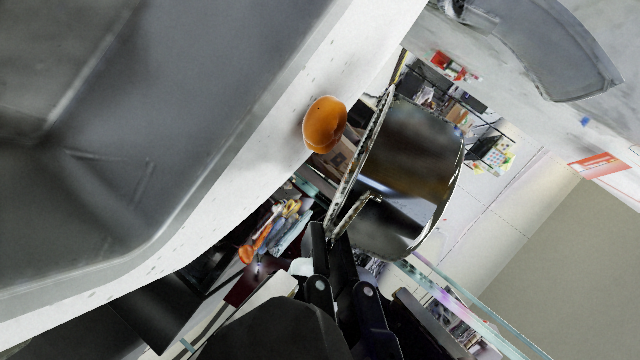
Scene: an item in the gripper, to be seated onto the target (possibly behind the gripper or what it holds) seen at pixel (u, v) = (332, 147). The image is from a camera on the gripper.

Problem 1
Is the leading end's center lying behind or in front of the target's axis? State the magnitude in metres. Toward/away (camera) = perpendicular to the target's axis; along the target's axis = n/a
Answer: Can't tell exactly from this view: somewhere between 0.0010 m in front and 0.0190 m behind. I'd look again from closer, or from another side.

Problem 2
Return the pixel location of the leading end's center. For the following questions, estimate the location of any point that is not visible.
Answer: (352, 163)

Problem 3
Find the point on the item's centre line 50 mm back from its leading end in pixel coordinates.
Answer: (410, 190)

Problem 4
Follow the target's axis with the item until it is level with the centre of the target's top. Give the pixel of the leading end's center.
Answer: (333, 148)

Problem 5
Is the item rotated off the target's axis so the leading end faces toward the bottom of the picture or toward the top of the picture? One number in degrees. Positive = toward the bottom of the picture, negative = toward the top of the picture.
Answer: 13

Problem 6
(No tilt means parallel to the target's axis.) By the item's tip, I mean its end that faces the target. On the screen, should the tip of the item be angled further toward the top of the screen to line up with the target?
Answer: Yes

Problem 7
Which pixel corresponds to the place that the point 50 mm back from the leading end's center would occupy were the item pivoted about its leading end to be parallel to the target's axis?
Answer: (403, 203)

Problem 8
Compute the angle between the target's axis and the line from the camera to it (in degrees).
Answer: 80 deg

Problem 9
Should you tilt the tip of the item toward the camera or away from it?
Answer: away

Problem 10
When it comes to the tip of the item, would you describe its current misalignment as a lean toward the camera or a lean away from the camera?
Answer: Toward

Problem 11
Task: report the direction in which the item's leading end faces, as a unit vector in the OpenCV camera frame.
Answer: [-0.90, -0.43, 0.03]

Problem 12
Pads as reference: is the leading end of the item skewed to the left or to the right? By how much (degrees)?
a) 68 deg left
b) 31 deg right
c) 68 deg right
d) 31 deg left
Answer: a

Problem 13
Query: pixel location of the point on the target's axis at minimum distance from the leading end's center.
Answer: (352, 163)
